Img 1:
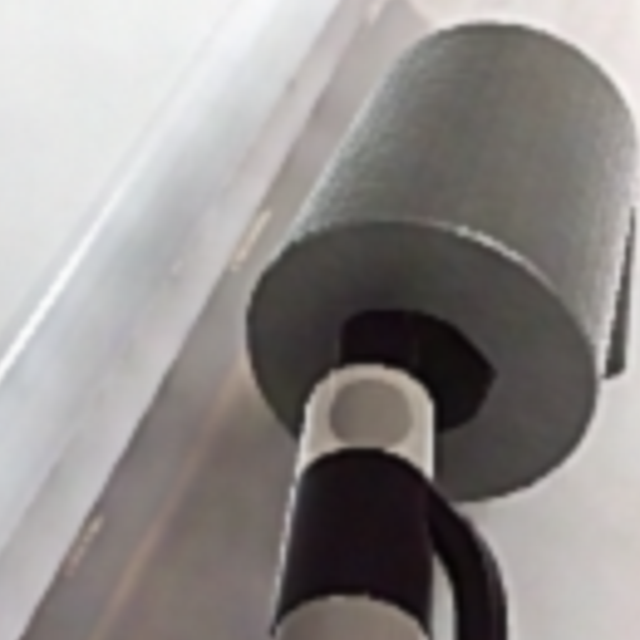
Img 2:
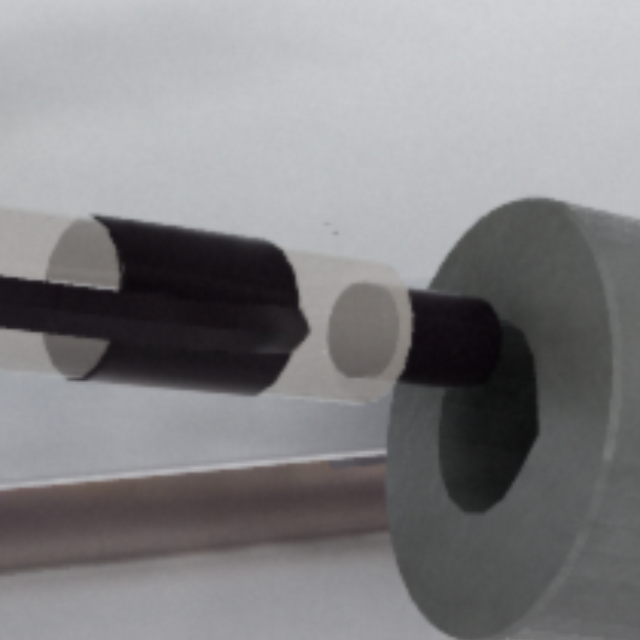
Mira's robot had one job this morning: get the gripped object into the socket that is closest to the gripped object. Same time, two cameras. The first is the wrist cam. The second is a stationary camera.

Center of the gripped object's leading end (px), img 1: (377, 338)
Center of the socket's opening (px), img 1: (416, 373)
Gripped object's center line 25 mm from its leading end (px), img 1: (358, 548)
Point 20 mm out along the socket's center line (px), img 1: (358, 528)
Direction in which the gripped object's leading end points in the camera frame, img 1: [0.03, -0.59, 0.80]
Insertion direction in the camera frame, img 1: [0.23, -0.57, 0.79]
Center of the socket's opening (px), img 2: (488, 417)
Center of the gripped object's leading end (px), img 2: (473, 343)
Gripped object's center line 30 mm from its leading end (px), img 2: (129, 303)
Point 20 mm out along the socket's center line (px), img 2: (244, 375)
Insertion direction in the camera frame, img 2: [0.89, 0.16, 0.42]
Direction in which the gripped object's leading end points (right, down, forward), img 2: [0.81, 0.08, 0.59]
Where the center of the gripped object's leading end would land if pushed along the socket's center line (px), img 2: (488, 346)
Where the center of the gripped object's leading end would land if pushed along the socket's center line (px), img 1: (381, 330)
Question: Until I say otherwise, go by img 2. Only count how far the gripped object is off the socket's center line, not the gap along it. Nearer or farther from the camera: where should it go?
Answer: nearer
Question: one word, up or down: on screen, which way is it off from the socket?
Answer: up
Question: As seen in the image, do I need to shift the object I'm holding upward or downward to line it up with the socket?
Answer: downward
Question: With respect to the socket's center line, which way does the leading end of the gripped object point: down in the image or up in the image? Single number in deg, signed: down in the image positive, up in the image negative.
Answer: -3
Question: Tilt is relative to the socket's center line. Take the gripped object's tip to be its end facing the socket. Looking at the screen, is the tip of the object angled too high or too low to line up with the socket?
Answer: Too high
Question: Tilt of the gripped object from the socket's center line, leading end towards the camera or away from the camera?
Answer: Away
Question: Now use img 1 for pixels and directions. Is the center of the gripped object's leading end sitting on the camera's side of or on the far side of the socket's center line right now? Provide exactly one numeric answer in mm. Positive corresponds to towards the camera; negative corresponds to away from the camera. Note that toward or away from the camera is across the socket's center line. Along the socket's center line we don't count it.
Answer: 3.4
